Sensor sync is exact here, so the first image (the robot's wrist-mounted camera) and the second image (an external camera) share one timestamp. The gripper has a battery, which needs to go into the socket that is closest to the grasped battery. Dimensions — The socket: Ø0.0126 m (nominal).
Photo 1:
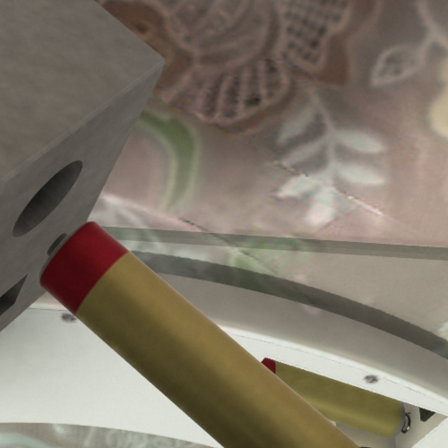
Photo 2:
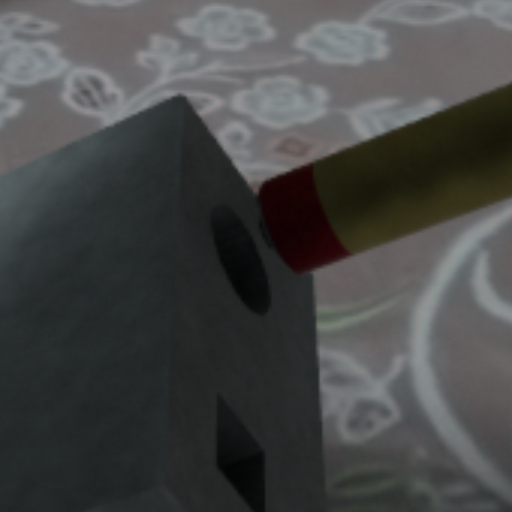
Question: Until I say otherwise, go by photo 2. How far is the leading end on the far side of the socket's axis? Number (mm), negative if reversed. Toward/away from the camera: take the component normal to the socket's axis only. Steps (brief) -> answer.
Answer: Photo 2: leading end at [266, 233], socket at [241, 258]
Photo 1: leading end at [56, 243], socket at [48, 198]
Let g be the gap along the axis, d the offset away from photo 2's camera, and s the offset downward in photo 2
s ≈ -1.4 mm
In photo 2 it looks 3.4 mm out along the axis: 0.95 g + 0.32 d = 3.4
In photo 1 it looks 3.4 mm across the axis (down is positive): -0.96 d - 0.3 s = 3.4
Solving: g = 4.6 mm, d = -3.1 mm
So: -3.1
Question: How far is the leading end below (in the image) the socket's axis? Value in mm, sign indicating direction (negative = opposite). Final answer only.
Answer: -1.4
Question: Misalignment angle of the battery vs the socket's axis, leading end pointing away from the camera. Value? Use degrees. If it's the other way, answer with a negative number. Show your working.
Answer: Leading end at [266, 233]
20 mm back along its center line: [450, 163]
If it were straight, that would be at [448, 160]
The difference has a component of 0.9 px farther from the camera
At about 1.96 px/mm, that's 0.9 / 1.96 = 0.5 mm
Its back end leans asin(0.5 / 20) = 1° that way, so its leading end points closer to the camera
So: -1
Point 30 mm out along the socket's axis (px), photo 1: [230, 363]
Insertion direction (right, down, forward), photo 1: [-0.74, -0.63, 0.25]
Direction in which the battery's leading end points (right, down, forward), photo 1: [-0.76, -0.61, 0.24]
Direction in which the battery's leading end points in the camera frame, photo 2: [-0.83, 0.39, 0.40]
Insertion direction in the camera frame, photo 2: [-0.81, 0.41, 0.42]
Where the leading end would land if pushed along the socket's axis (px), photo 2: [226, 249]
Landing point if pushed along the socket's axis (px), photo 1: [29, 218]
